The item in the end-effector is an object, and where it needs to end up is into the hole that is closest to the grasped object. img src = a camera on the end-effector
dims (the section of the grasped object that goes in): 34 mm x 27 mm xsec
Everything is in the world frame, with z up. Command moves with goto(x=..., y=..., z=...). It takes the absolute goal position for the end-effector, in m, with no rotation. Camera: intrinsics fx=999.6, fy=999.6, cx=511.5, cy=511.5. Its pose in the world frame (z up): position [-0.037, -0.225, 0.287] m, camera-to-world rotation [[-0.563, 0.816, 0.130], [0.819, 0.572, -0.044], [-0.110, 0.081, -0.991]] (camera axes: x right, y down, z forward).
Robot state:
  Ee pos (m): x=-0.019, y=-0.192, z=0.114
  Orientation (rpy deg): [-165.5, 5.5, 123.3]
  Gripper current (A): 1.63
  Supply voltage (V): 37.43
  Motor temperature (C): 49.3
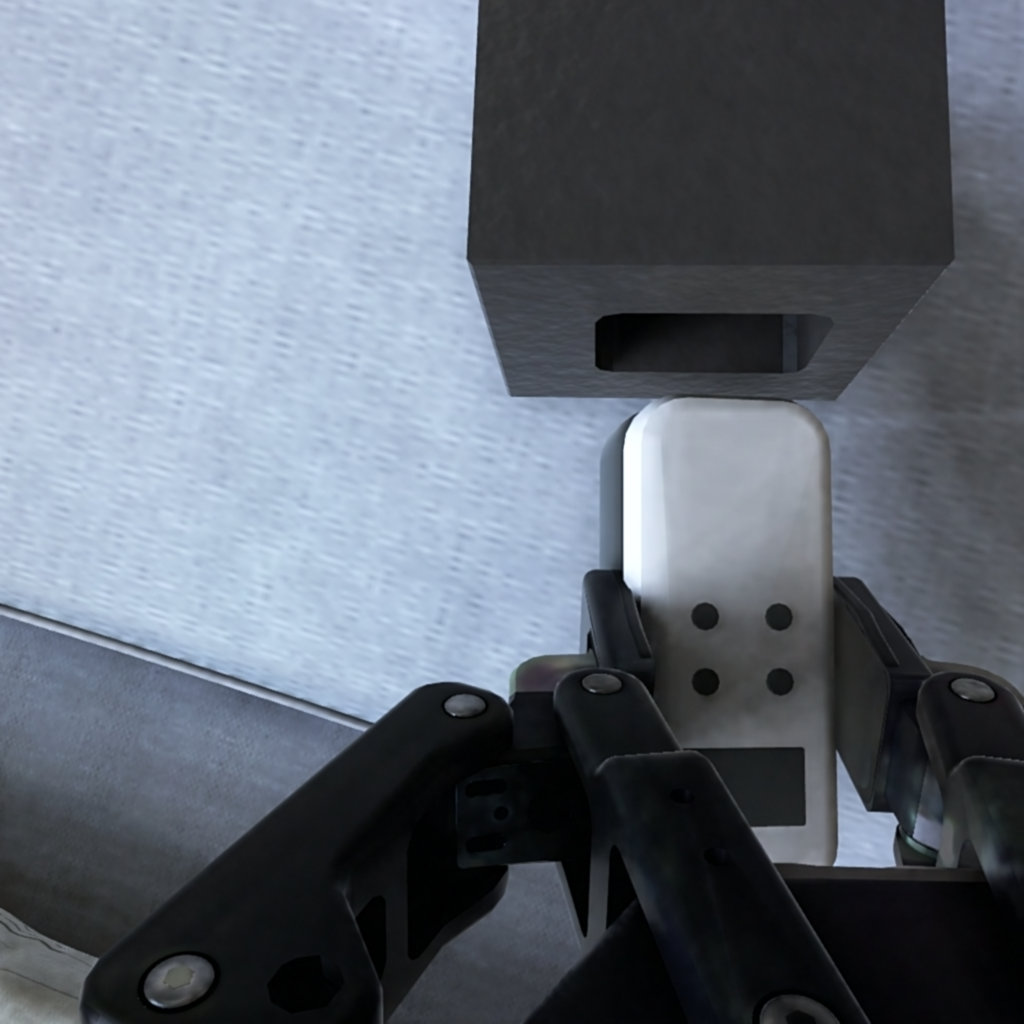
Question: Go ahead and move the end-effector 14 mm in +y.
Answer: goto(x=-0.019, y=-0.178, z=0.114)

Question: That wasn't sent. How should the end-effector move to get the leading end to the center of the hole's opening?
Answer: goto(x=-0.026, y=-0.199, z=0.128)
